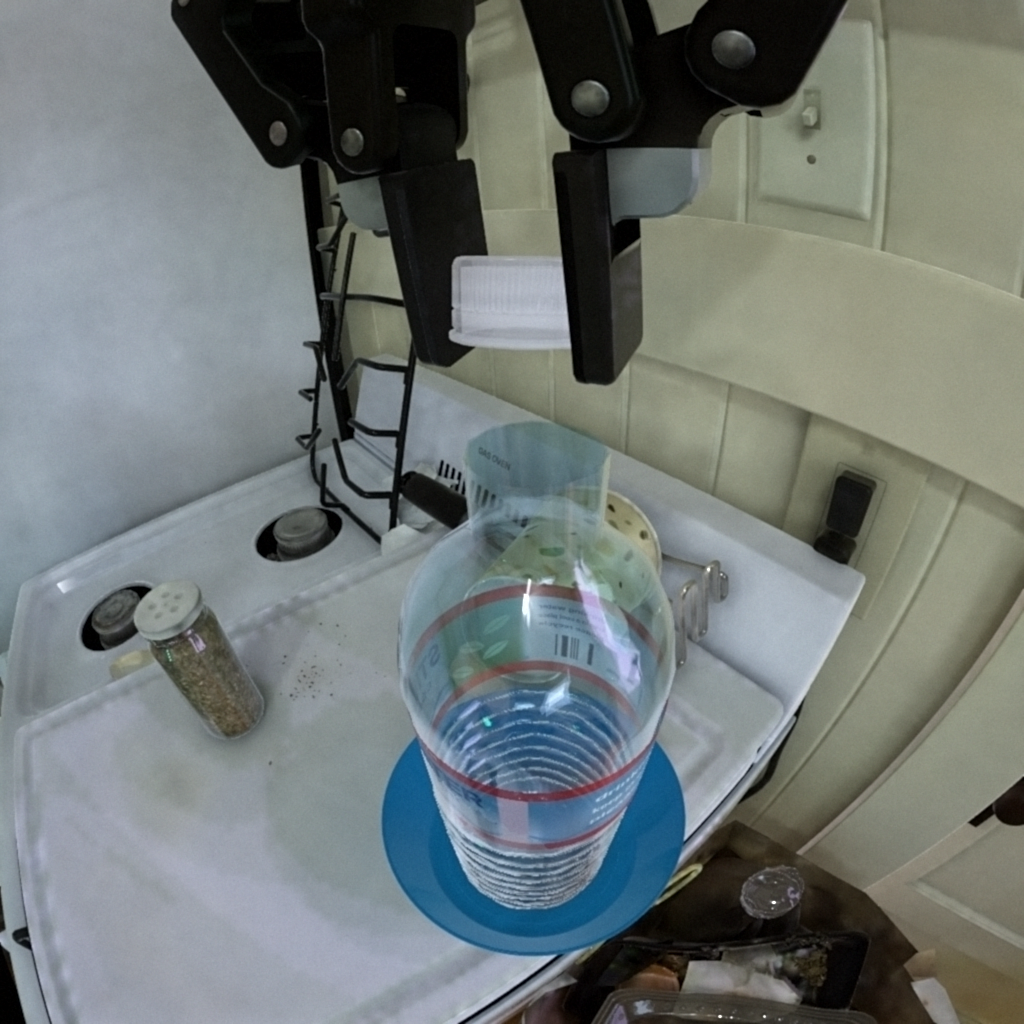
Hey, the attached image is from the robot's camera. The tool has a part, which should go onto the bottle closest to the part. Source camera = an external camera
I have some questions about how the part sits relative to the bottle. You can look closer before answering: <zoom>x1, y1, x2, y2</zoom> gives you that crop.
<zoom>330, 180, 670, 520</zoom>
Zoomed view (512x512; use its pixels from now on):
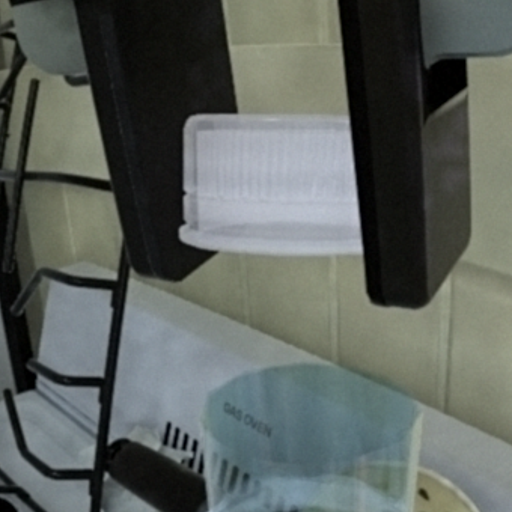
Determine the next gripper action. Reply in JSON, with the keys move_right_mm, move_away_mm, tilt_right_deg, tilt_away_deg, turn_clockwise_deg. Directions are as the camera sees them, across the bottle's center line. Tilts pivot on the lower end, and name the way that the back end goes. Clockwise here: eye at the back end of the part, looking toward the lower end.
{"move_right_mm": 1.1, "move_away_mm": -16.9, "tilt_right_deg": -2, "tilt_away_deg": -5, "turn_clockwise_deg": 0}
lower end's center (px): (296, 235)
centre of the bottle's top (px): (309, 406)
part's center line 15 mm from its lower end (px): (297, 114)
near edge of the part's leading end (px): (296, 256)
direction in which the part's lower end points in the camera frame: [-0.01, 0.87, 0.48]
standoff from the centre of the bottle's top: 15.1 mm
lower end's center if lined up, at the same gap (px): (307, 275)
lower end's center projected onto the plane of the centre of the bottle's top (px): (299, 347)
